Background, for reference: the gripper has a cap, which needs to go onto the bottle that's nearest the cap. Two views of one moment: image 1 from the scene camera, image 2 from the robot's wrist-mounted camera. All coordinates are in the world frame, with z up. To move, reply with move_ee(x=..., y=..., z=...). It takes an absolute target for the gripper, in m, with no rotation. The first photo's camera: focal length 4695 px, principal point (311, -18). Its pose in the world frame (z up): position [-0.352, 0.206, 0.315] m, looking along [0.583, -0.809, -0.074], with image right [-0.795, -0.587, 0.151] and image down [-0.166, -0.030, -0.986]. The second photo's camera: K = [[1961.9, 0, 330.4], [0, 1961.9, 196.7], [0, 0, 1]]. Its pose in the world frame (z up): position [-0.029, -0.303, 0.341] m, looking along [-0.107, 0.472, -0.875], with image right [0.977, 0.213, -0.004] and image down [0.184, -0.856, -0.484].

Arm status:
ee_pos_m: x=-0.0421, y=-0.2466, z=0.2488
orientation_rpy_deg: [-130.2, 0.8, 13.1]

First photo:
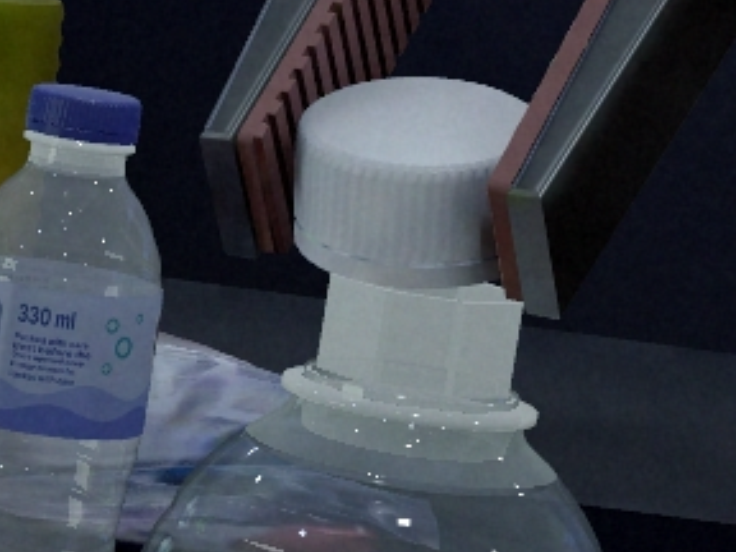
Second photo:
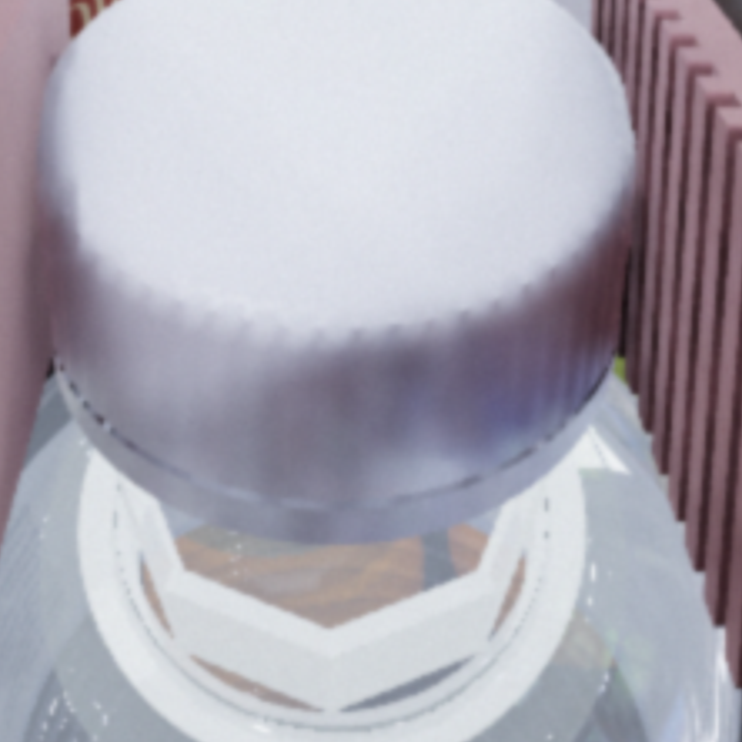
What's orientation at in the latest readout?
[-130.2, 0.8, 13.1]
